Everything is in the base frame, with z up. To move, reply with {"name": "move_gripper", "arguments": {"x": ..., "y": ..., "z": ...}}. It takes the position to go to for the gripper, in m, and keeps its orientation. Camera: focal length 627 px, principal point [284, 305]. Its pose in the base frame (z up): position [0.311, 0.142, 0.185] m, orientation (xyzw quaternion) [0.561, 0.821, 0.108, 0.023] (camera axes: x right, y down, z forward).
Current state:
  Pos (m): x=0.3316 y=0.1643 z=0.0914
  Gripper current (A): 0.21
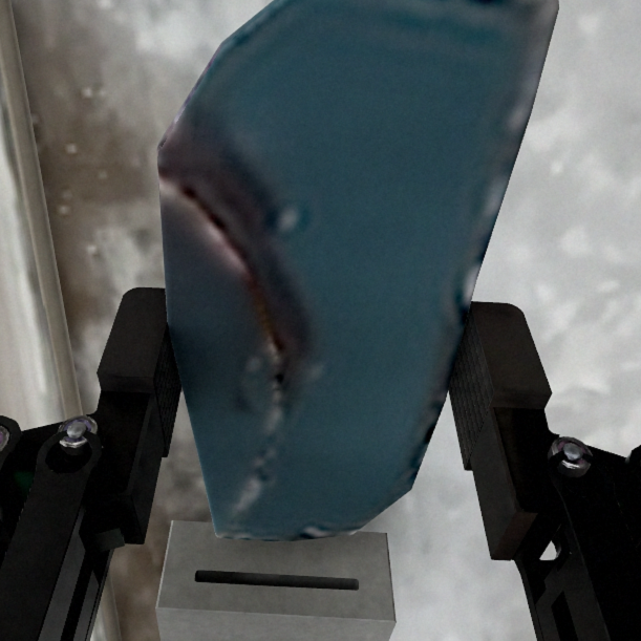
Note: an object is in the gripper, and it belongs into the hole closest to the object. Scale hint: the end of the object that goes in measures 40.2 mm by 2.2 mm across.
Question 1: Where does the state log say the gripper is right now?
x=0.3316 y=0.1643 z=0.0914

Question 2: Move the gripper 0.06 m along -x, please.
{"name": "move_gripper", "arguments": {"x": 0.2716, "y": 0.1643, "z": 0.0914}}

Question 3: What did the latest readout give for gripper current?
0.21 A
